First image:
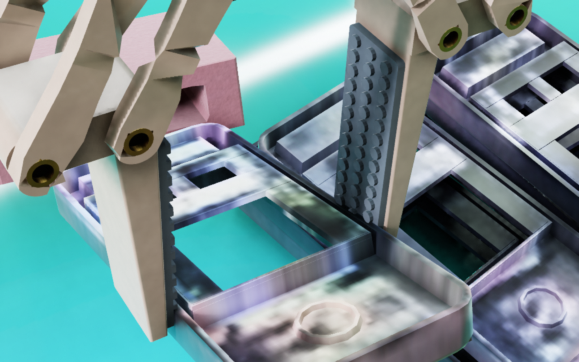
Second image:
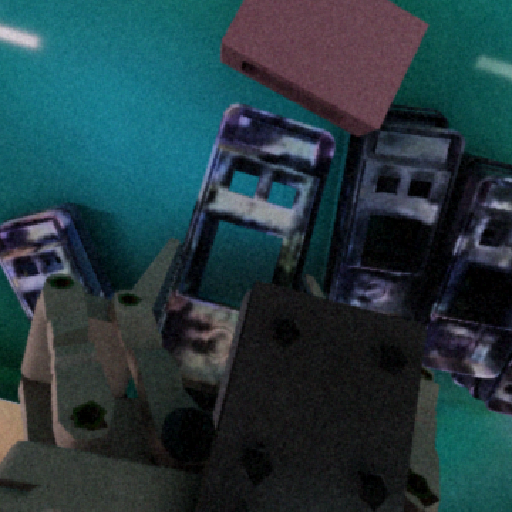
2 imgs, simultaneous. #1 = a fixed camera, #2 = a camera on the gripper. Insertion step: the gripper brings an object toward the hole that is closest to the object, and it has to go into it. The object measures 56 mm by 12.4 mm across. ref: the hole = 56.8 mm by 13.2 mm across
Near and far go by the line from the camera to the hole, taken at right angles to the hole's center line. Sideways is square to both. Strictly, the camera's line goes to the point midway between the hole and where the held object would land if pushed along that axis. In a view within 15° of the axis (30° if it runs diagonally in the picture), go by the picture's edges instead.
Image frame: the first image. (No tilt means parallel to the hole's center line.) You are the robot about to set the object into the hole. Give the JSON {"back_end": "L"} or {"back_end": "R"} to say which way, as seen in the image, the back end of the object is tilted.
{"back_end": "R"}
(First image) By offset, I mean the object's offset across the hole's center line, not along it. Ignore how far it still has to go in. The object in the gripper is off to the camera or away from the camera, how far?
Away from the camera, 8.9 mm.
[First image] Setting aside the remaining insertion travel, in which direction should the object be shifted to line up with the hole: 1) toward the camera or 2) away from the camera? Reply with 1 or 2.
1
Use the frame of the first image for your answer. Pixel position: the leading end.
(135, 163)
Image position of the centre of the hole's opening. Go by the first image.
(120, 123)
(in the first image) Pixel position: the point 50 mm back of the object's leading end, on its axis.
(208, 224)
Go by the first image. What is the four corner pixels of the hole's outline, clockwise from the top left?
(24, 125), (204, 83), (210, 121), (33, 163)
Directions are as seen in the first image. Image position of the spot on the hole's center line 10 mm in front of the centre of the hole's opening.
(127, 135)
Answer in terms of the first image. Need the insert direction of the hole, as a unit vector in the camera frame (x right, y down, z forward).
[-0.34, -0.42, 0.84]
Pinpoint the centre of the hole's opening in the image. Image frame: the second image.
(295, 94)
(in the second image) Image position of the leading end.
(281, 119)
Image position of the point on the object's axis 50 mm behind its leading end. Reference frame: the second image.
(253, 217)
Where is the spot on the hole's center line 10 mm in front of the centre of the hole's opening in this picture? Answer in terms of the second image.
(285, 112)
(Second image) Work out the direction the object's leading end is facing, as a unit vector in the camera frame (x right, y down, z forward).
[0.27, -0.95, 0.12]
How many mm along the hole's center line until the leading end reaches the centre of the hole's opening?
11.4 mm
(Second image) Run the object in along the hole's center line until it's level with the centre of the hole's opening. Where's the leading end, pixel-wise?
(292, 99)
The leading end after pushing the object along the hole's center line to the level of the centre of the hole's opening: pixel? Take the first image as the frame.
(127, 148)
